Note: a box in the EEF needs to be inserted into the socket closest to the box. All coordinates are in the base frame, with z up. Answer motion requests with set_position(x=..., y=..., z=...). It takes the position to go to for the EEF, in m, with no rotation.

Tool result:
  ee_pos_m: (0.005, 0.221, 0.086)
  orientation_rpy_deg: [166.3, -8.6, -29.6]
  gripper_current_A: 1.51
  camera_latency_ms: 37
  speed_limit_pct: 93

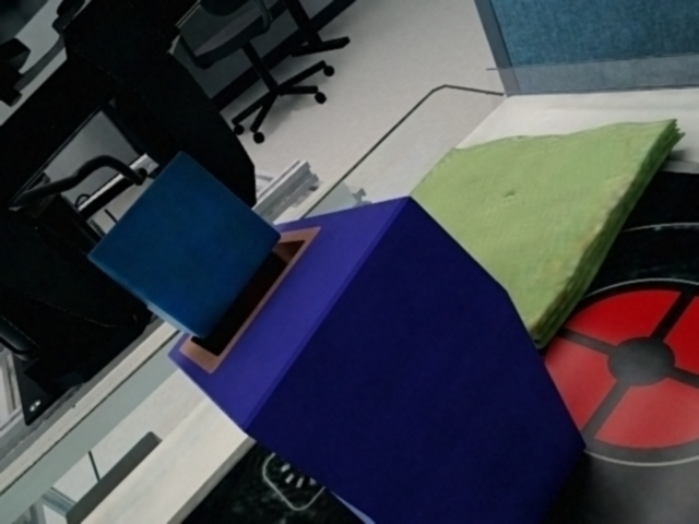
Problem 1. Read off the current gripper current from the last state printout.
1.51 A
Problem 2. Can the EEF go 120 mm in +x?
set_position(x=0.125, y=0.221, z=0.086)
